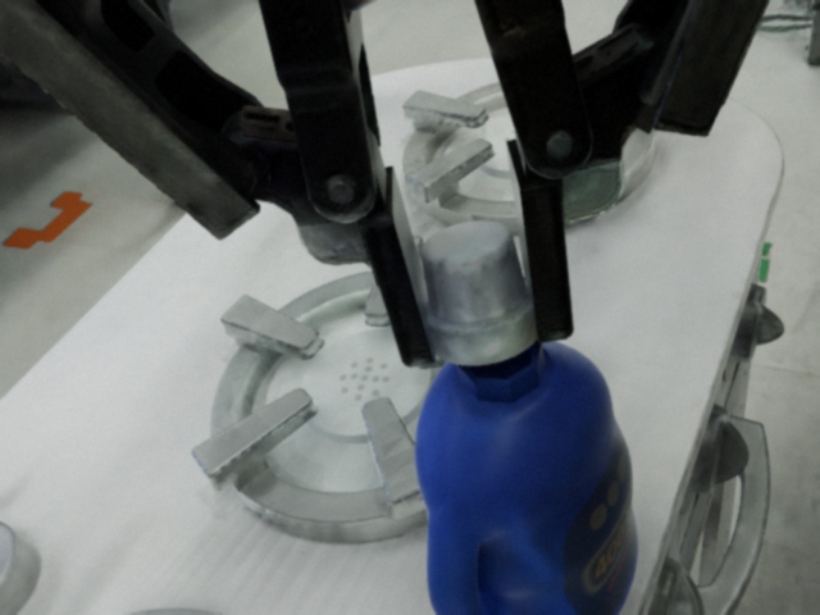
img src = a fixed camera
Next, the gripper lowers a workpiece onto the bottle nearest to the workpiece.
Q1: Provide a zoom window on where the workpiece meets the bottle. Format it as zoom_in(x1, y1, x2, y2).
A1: zoom_in(400, 230, 610, 440)
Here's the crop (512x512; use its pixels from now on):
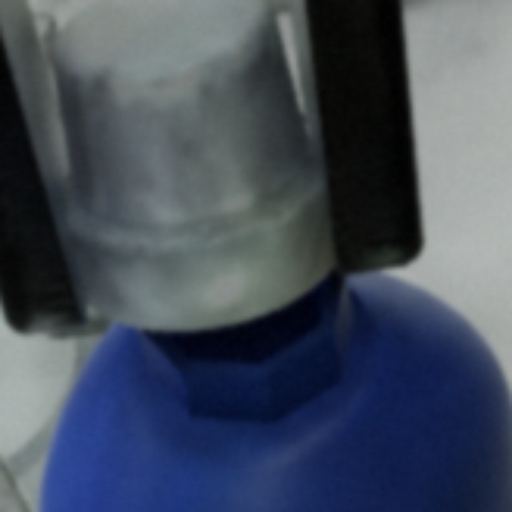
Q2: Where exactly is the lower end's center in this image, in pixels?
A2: (209, 255)
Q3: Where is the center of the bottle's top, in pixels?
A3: (239, 294)
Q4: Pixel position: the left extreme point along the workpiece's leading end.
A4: (75, 284)
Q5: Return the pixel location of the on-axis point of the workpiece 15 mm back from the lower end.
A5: (178, 110)
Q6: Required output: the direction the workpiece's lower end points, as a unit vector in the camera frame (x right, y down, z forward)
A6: [0.23, 0.85, 0.48]
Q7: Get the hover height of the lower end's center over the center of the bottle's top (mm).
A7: 5
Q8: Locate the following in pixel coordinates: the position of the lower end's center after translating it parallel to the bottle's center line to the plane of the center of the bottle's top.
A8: (218, 292)
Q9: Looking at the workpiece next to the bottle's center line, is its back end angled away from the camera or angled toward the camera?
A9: away
